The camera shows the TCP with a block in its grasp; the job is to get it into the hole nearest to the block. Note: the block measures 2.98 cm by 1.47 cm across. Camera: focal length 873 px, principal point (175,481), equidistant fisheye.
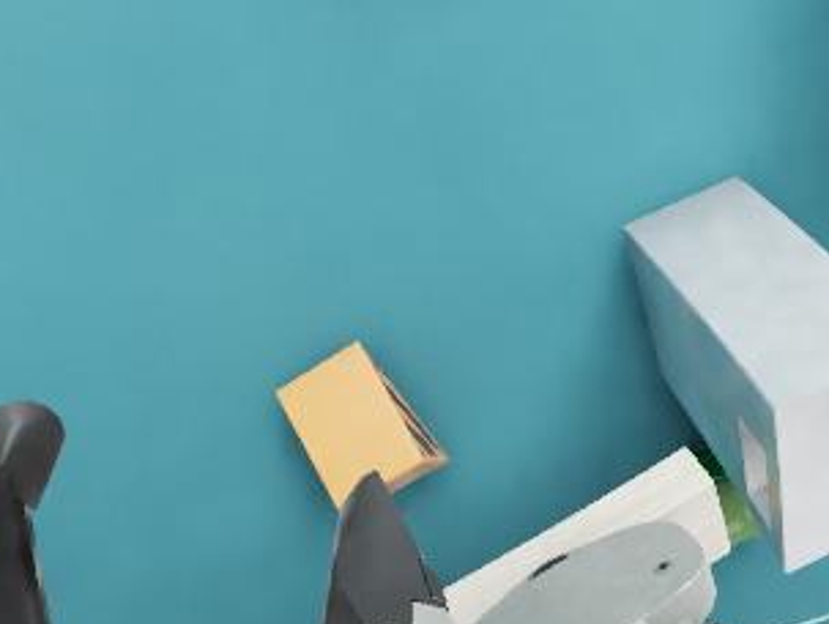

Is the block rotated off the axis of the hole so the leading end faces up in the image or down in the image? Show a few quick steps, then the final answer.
Leading end at (710,499)
10 mm back along its center line: (678,519)
If it were straight, that would be at (676,514)
The difference has a component of 5.2 px down in the image
At about 3.9 px/mm, that's 5.2 / 3.9 = 1.3 mm
Its back end leans asin(1.3 / 10) = 7° that way, so its leading end points up in the image
Final answer: up
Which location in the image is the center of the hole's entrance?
(755,474)
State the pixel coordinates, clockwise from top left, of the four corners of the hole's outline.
(737,413), (764,452), (771,532), (747,492)
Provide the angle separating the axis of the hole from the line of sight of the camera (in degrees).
76°
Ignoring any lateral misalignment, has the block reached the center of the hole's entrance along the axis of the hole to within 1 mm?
no
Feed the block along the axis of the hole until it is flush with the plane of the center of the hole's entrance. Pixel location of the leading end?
(758,477)
